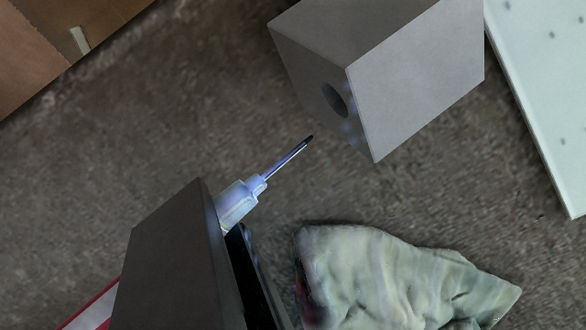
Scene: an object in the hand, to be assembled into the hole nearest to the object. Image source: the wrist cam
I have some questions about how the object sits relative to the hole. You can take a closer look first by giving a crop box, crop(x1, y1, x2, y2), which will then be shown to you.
crop(190, 30, 400, 240)
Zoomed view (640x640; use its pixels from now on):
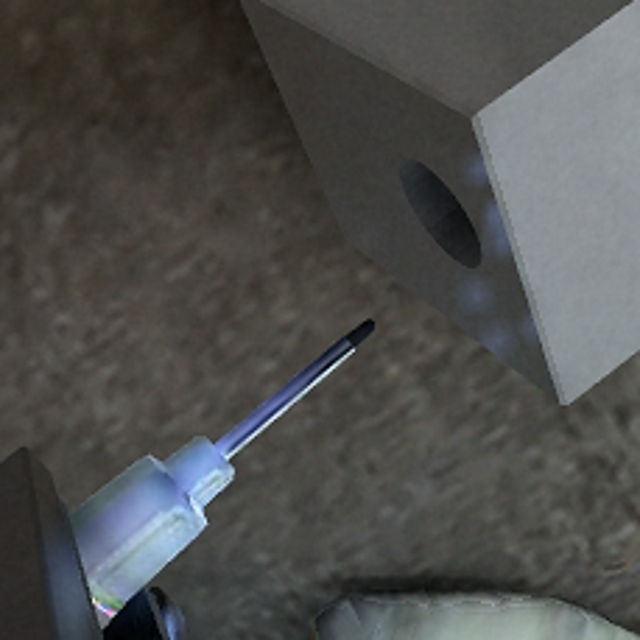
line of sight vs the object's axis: 80°
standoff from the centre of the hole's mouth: 11.2 mm
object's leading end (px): x=374, y=321
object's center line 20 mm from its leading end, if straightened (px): x=202, y=448
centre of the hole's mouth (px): x=439, y=213
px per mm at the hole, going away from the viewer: 3.4
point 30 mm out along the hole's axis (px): x=183, y=399

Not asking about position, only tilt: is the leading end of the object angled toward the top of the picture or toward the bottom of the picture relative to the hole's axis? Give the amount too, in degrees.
up, 4°
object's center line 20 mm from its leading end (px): x=211, y=460
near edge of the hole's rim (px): x=457, y=199

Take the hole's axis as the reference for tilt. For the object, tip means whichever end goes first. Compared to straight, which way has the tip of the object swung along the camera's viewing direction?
Toward the camera

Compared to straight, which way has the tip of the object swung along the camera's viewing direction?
Toward the camera
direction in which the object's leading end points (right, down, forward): [0.76, -0.65, 0.09]
